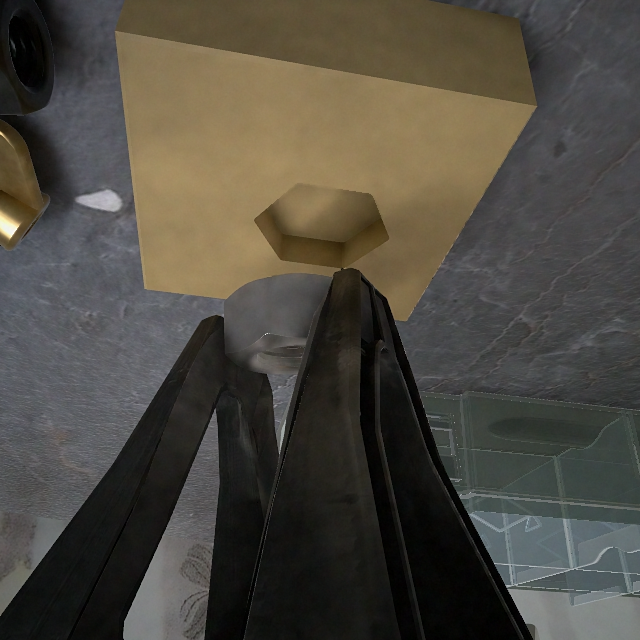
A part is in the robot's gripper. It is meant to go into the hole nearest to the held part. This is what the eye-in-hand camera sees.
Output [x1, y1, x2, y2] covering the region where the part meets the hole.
[170, 120, 530, 480]
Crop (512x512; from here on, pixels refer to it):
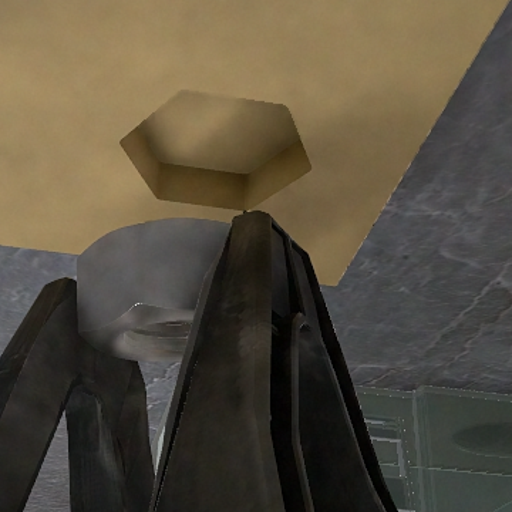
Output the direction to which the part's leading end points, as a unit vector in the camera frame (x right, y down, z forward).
[-0.07, -0.94, 0.34]
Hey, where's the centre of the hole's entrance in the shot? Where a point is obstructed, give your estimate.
(217, 155)
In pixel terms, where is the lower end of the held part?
(173, 250)
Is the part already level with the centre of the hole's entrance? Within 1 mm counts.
No
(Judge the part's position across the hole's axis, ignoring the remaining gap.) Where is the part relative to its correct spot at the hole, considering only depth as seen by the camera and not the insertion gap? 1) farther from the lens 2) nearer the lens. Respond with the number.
2
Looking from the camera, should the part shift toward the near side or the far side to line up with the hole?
Far side
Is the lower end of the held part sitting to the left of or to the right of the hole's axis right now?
Left
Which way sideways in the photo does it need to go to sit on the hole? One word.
right
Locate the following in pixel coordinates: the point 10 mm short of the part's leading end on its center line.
(177, 318)
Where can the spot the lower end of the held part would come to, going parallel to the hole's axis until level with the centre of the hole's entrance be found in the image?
(180, 140)
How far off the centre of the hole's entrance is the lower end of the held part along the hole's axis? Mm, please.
19.6 mm
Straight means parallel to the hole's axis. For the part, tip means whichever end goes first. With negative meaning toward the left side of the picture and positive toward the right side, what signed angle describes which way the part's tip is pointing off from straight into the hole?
-7°
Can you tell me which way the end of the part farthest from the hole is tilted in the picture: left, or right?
Right
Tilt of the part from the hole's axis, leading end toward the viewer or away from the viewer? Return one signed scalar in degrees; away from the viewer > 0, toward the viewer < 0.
-11
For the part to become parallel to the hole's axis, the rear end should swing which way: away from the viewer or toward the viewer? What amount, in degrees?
Toward, 11°
